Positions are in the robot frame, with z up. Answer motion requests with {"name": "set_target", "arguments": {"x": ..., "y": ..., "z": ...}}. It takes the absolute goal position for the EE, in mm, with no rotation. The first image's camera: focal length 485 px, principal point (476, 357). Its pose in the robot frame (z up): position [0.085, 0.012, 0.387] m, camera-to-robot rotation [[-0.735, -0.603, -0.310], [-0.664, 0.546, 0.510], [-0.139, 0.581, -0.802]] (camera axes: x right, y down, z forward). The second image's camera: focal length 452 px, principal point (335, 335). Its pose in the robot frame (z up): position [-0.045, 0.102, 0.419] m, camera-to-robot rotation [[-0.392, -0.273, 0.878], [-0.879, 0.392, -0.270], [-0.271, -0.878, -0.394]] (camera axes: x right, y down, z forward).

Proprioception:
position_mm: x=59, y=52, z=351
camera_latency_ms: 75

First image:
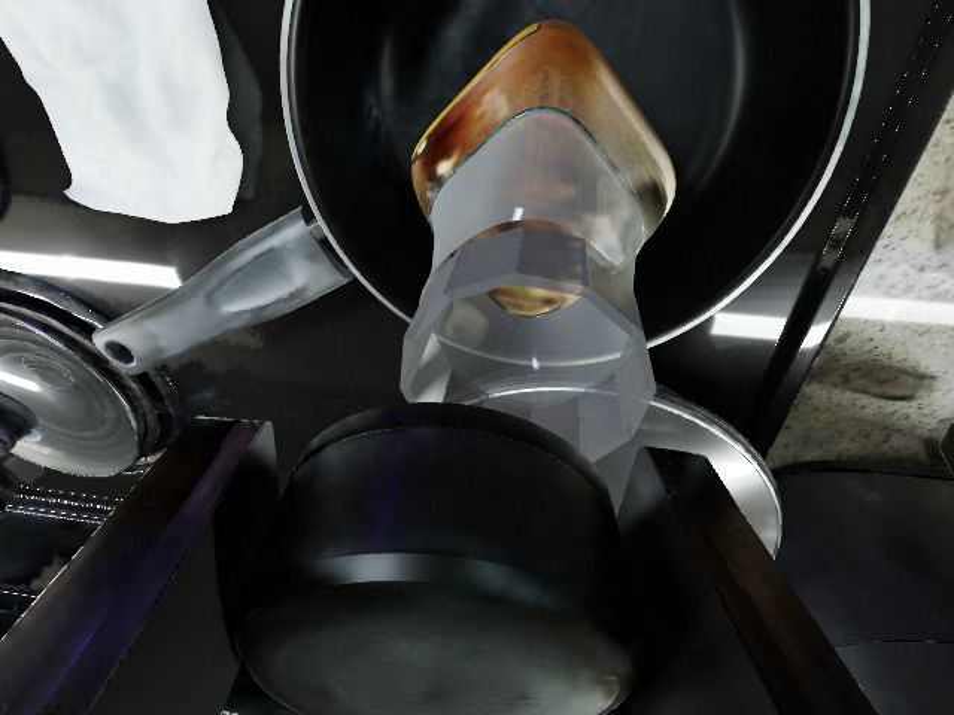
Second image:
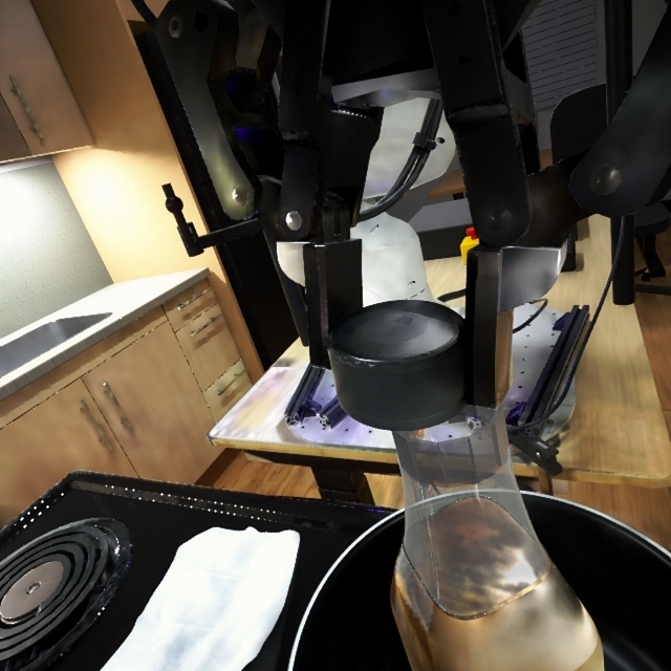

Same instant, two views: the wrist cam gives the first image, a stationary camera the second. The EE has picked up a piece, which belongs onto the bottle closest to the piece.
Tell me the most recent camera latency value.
75 ms
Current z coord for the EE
351 mm
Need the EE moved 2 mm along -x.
{"name": "set_target", "arguments": {"x": 57, "y": 52, "z": 351}}
